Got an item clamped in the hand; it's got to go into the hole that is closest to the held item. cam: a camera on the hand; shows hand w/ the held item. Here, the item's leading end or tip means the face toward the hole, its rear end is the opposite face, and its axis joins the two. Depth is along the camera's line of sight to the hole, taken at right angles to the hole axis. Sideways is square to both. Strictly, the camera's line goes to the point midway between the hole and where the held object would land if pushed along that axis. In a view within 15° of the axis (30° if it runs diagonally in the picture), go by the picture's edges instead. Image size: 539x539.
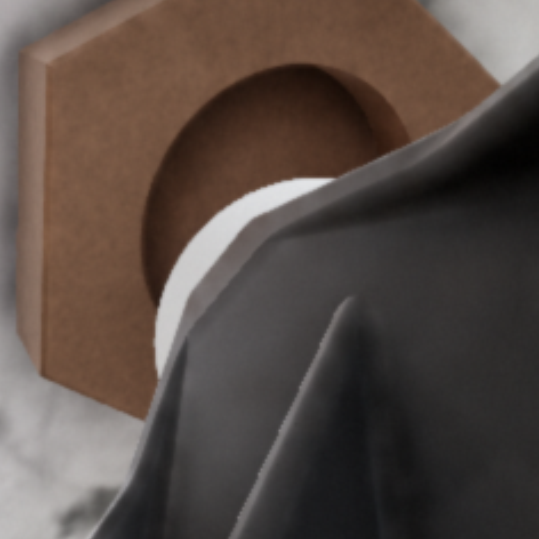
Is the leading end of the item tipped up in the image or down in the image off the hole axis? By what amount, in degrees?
2° down

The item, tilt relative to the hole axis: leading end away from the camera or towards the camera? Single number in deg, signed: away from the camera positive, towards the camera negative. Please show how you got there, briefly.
If it were straight, the item would be seen about 39° from end-on
It's seen about 25° from end-on
Its rear end leans 39 - 25 = 14° towards the camera, so its leading end points away from the camera
Answer: +14

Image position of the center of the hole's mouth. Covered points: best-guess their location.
[288, 226]

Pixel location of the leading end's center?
[303, 331]

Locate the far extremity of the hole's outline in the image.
[385, 295]

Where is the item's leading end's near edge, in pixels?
[177, 253]

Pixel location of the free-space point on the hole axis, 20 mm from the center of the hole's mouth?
[358, 266]

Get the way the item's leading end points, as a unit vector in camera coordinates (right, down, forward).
[-0.23, -0.23, 0.94]

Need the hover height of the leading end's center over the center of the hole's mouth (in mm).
16.8

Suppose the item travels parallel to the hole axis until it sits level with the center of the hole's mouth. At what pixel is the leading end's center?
[250, 291]
